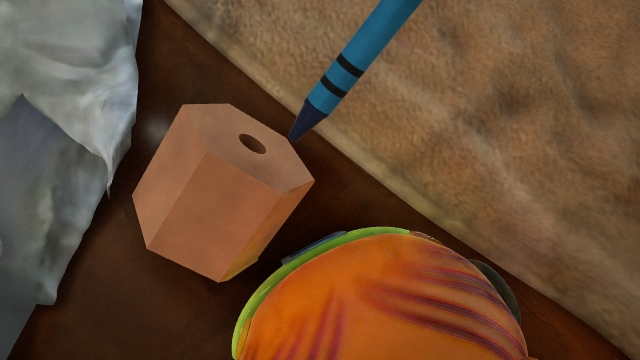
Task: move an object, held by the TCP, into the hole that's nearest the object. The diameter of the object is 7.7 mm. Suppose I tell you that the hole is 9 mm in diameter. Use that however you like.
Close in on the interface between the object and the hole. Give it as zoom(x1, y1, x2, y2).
zoom(230, 50, 420, 240)
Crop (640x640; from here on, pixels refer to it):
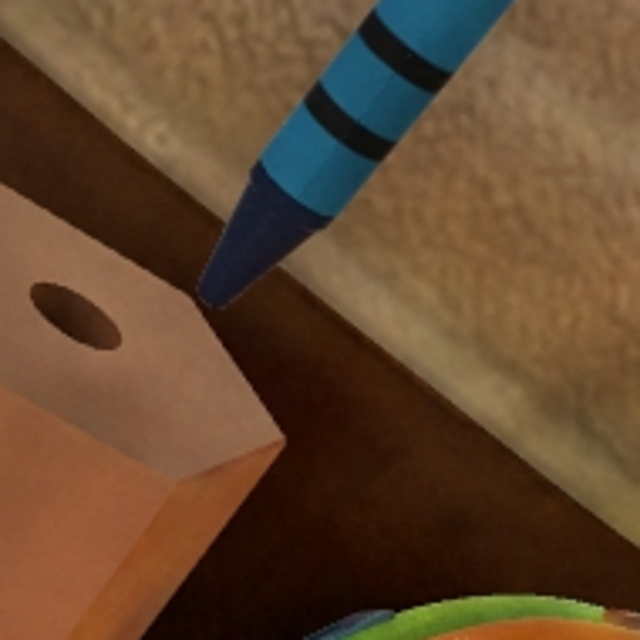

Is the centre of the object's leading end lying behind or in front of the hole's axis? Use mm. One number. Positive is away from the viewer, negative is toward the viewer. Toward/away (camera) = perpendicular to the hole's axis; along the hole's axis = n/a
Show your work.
Leading end at (207, 301), hole at (76, 316)
Gap along the axis ≈ 9.0 mm
Pushed straight in, it lands at (148, 385)
Its miss has a component of 18.0 px toward the viewer
Scale that way ≈ 4.73 px/mm
Offset = 18.0 / 4.73 = 3.8 mm
Answer: -3.8
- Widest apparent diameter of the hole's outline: 107 px
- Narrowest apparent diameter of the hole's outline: 41 px
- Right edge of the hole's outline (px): (121, 346)
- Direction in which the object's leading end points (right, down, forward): [-0.60, 0.68, 0.42]
